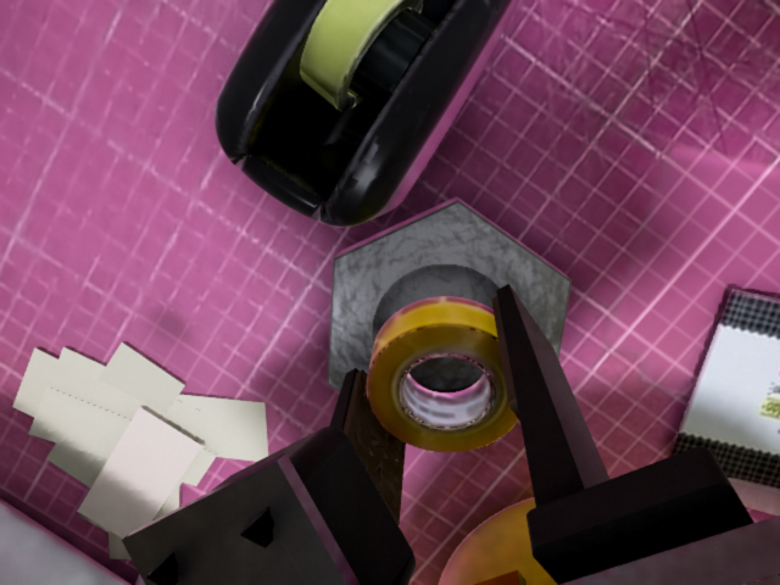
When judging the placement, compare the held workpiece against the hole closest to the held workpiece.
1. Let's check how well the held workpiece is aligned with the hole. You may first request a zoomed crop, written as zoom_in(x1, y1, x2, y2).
zoom_in(290, 210, 610, 530)
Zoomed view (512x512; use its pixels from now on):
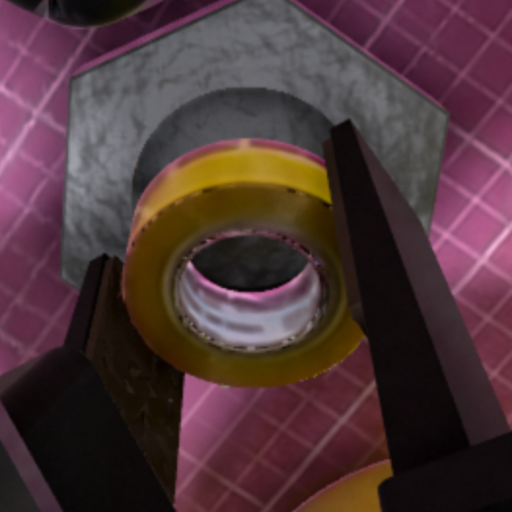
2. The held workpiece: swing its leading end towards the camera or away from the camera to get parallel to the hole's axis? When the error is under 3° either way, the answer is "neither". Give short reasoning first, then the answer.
If it were straight, the held workpiece would be seen about 21° from end-on
It's seen about 35° from end-on
Its back end leans 35 - 21 = 14° away from the camera, so its leading end points towards the camera
=> Away
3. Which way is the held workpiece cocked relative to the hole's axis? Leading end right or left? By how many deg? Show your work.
Leading end at (248, 241)
10 mm back along its center line: (249, 273)
If it were straight, that would be at (249, 261)
The difference has a component of 1.2 px left
At about 5.59 px/mm, that's 1.2 / 5.59 = 0.2 mm
Its back end leans asin(0.2 / 10) = 1° that way, so its leading end points right
=> Right, 1°
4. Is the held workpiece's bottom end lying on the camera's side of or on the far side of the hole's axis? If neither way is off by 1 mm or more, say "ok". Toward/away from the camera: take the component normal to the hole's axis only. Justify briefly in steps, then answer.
Leading end at (248, 241), hole at (245, 200)
Gap along the axis ≈ 13.7 mm
Pushed straight in, it lands at (247, 216)
Its miss has a component of 16.5 px away from the camera
Scale that way ≈ 4.61 px/mm
Offset = 16.5 / 4.61 = 3.6 mm
=> Far side
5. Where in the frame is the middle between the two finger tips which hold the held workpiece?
(249, 245)
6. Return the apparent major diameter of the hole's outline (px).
232 px
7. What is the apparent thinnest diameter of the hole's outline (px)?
218 px
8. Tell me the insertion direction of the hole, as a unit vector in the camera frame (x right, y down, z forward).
[0.08, -0.24, 0.97]
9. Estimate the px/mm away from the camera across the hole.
4.6
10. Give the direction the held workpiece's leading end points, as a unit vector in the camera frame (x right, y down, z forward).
[0.09, -0.47, 0.88]
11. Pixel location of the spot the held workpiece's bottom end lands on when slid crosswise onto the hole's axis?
(246, 223)
